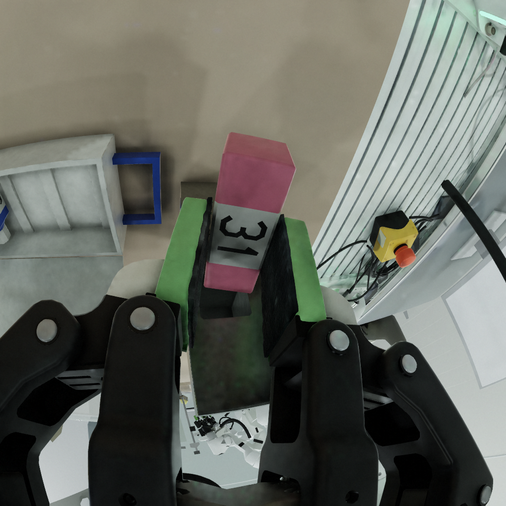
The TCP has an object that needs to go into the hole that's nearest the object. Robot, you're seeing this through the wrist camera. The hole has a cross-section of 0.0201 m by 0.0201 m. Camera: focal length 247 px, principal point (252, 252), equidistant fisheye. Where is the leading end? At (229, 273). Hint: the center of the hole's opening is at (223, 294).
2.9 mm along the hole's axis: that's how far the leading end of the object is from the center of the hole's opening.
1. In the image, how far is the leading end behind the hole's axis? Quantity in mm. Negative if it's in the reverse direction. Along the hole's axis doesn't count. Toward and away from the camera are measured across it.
8.7
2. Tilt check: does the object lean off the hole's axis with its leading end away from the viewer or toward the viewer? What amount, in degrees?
6° toward
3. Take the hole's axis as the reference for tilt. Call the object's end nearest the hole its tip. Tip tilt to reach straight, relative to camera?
6° away from the camera.
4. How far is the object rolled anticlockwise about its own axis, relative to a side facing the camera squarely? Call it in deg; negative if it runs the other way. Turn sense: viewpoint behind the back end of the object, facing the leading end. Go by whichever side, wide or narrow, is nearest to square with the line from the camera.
7
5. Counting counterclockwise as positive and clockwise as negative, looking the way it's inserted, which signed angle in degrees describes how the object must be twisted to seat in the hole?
13°
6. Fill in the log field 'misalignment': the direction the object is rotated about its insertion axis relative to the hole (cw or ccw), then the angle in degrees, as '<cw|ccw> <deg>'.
cw 13
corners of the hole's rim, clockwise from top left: (196, 274), (242, 272), (252, 315), (200, 319)
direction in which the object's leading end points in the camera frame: [-0.22, 0.70, 0.68]
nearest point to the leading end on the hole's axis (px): (224, 291)
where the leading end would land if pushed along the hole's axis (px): (227, 277)
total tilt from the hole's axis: 6°
